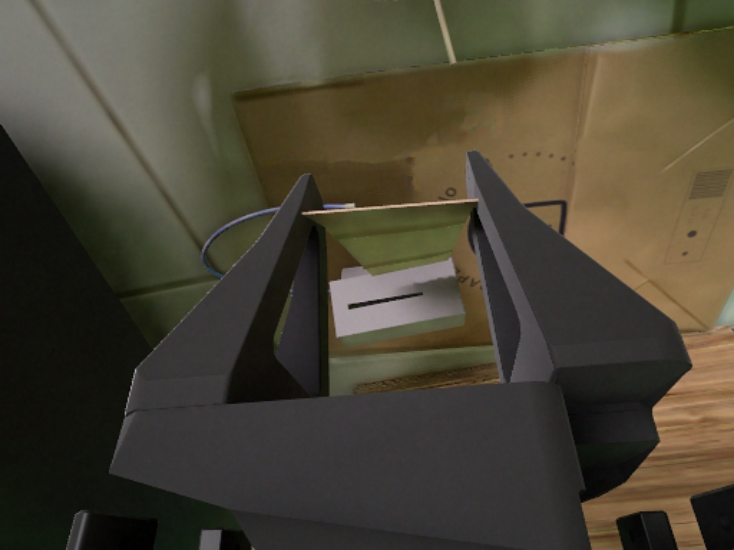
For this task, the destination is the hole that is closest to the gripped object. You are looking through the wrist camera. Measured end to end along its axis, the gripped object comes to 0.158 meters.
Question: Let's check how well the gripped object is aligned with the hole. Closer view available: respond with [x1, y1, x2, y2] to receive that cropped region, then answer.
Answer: [210, 20, 560, 370]
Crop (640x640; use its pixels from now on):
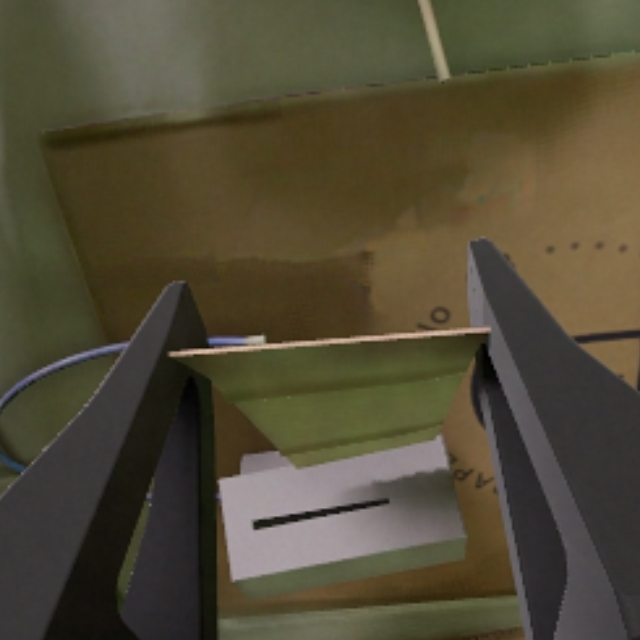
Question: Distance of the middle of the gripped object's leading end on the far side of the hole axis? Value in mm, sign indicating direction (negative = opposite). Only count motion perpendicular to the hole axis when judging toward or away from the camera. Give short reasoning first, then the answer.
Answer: Leading end at (365, 453), hole at (319, 512)
Gap along the axis ≈ 22.5 mm
Pushed straight in, it lands at (370, 477)
Its miss has a component of 18.6 px away from the camera
Scale that way ≈ 2.78 px/mm
Offset = 18.6 / 2.78 = 6.7 mm
Final answer: 6.7
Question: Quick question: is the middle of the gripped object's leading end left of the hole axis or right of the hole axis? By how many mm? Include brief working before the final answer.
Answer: Leading end at (365, 453), hole at (319, 512)
Gap along the axis ≈ 22.5 mm
Pushed straight in, it lands at (370, 477)
Its miss has a component of 58.4 px right
Scale that way ≈ 2.94 px/mm
Offset = 58.4 / 2.94 = 19.9 mm
Final answer: right, 19.9 mm
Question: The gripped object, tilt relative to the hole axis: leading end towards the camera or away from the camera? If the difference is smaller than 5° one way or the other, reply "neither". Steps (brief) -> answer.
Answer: If it were straight, the gripped object would be seen about 22° from end-on
It's seen about 6° from end-on
Its rear end leans 22 - 6 = 16° towards the camera, so its leading end points away from the camera
Final answer: away
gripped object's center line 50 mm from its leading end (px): (359, 433)
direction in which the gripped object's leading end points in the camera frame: [0.12, 0.09, 0.99]
